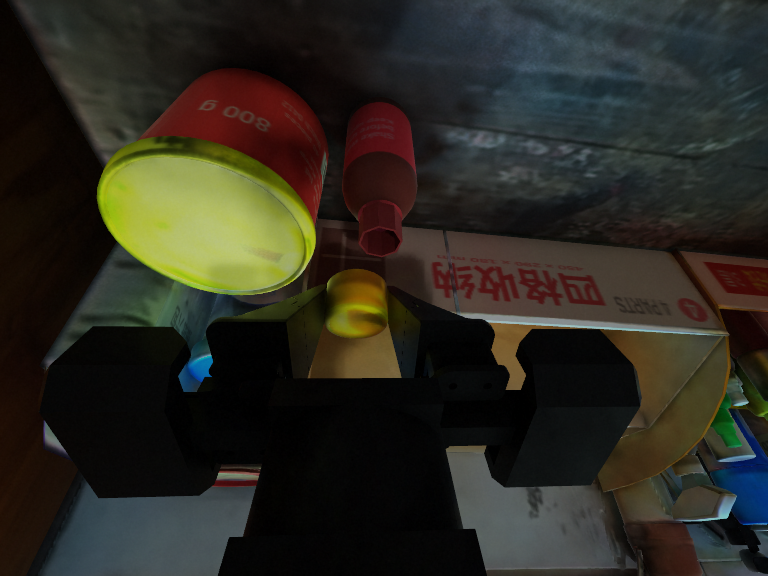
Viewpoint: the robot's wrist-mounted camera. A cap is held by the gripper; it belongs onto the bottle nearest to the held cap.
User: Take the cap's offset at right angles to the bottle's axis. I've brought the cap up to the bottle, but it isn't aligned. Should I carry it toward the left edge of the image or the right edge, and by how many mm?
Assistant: The right edge, 13.7 mm

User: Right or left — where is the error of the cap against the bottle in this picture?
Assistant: Left

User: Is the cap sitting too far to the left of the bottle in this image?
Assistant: Yes

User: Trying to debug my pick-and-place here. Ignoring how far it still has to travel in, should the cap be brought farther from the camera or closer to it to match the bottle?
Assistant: Farther

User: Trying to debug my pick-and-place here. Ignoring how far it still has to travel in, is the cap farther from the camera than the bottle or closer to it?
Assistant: Closer

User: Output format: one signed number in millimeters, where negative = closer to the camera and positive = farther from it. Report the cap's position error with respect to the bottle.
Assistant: -3.1
